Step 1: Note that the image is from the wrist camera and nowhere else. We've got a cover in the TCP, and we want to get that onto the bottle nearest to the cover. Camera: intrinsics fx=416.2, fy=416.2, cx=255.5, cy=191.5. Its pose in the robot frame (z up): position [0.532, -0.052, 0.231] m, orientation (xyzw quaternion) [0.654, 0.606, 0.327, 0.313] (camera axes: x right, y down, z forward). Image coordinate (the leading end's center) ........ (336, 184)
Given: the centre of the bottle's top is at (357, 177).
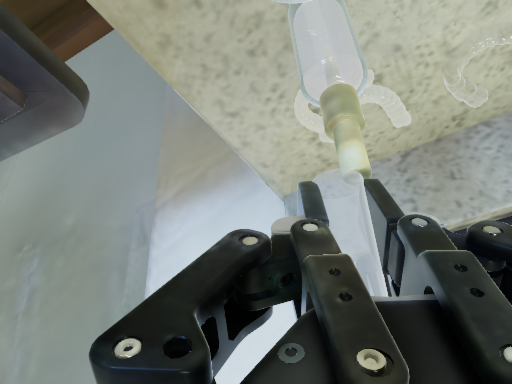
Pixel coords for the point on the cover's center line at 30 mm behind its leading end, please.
(348, 251)
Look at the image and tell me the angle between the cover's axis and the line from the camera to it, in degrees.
55 deg
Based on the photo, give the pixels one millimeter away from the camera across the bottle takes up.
1.4
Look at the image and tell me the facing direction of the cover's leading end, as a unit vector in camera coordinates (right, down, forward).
[-0.03, -0.82, 0.58]
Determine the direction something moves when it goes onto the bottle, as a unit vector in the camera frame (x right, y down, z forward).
[-0.05, -0.81, 0.59]
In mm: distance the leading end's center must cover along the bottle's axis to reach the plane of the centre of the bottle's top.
4.4 mm
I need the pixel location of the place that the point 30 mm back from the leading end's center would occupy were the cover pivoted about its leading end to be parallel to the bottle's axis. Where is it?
(350, 250)
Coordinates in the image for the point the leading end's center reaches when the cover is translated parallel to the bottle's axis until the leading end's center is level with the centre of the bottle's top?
(334, 175)
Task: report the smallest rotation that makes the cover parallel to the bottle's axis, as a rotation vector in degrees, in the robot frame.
[-1, -1, 0]
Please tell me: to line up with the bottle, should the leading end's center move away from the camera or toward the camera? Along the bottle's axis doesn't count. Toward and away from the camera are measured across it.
Away
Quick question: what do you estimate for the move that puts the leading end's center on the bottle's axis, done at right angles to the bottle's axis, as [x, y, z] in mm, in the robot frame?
[2.1, 9.6, 0.0]
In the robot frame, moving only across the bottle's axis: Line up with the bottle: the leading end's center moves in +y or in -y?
+y
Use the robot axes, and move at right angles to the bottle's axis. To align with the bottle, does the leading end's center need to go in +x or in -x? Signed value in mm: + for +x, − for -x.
2.1
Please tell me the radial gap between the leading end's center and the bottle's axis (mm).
9.8 mm
